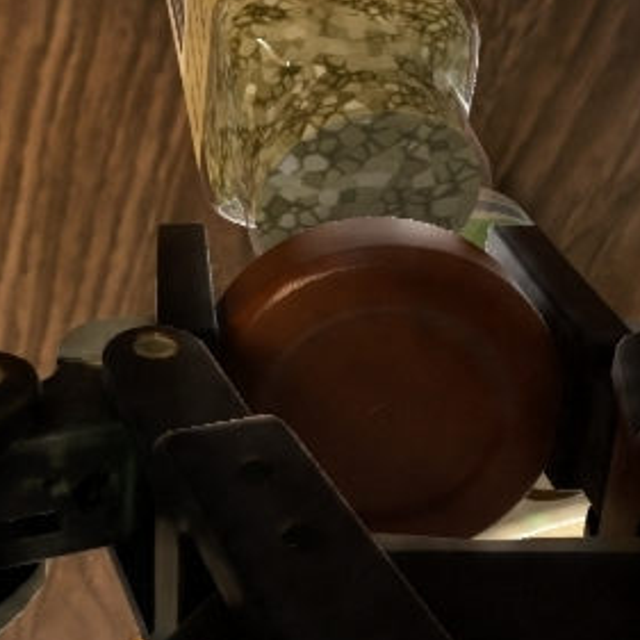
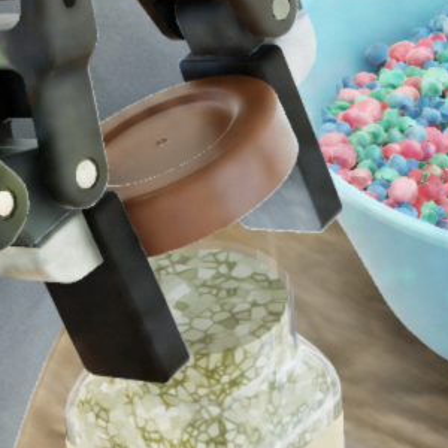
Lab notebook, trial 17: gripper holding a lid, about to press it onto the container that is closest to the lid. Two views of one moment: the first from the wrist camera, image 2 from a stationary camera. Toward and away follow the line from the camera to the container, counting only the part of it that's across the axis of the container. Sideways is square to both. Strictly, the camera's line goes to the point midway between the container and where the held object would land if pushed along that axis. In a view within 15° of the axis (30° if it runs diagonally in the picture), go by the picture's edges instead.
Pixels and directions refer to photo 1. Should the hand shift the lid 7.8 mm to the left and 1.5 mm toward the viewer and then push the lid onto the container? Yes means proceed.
No. That move goes the wrong way. Tilt the lid's rear end 22 deg away from the viewer, pivoting on its leading end. Shift the lid 7.8 mm to the right and 1.5 mm toward the viewer. Then push it straight on.
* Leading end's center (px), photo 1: [366, 374]
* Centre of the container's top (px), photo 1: [369, 209]
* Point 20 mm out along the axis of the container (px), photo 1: [404, 303]
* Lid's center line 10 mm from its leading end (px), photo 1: [379, 411]
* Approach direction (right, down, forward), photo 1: [-0.07, -0.64, 0.76]
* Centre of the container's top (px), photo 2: [197, 294]
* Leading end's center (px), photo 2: [185, 192]
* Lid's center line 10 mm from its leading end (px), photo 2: [162, 146]
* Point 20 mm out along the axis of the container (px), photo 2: [191, 207]
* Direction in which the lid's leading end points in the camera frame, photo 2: [0.40, 0.81, 0.42]
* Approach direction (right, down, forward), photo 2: [0.06, 0.81, 0.58]
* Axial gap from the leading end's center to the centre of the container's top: 28.6 mm
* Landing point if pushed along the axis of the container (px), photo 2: [193, 319]
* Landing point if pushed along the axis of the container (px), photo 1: [321, 233]
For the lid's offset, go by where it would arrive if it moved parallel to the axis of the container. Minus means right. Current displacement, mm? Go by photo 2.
1.0 mm
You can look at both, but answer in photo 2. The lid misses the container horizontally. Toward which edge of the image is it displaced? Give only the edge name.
left
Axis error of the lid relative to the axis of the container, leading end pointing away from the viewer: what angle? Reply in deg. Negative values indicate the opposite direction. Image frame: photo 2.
-9
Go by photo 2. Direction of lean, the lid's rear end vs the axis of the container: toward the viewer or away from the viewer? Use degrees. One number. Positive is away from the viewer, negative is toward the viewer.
9
